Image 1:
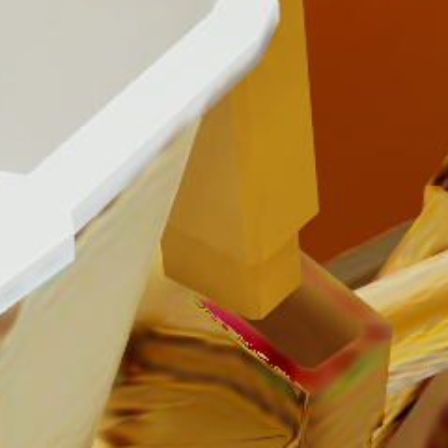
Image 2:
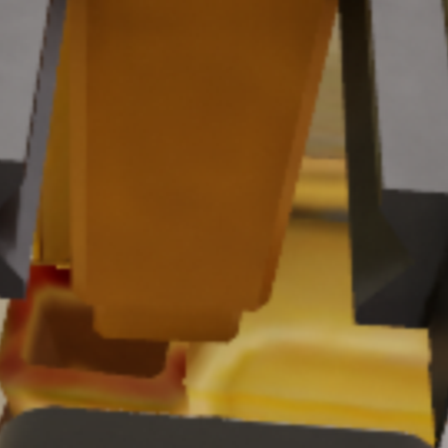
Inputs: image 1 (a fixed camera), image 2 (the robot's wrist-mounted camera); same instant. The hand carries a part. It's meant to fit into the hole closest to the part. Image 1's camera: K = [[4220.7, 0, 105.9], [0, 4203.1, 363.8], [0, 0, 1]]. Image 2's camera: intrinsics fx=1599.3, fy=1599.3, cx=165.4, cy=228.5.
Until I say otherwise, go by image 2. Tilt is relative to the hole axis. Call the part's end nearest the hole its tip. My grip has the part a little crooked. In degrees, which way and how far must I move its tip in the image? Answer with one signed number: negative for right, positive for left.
-8°
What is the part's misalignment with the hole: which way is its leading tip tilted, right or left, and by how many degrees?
Left, 8 degrees
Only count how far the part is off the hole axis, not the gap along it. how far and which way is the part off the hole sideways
13.5 mm right
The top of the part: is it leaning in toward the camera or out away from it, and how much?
In toward the camera, 2 degrees
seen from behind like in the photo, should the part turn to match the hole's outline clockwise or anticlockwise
clockwise
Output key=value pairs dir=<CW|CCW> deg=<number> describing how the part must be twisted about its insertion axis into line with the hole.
dir=CW deg=8
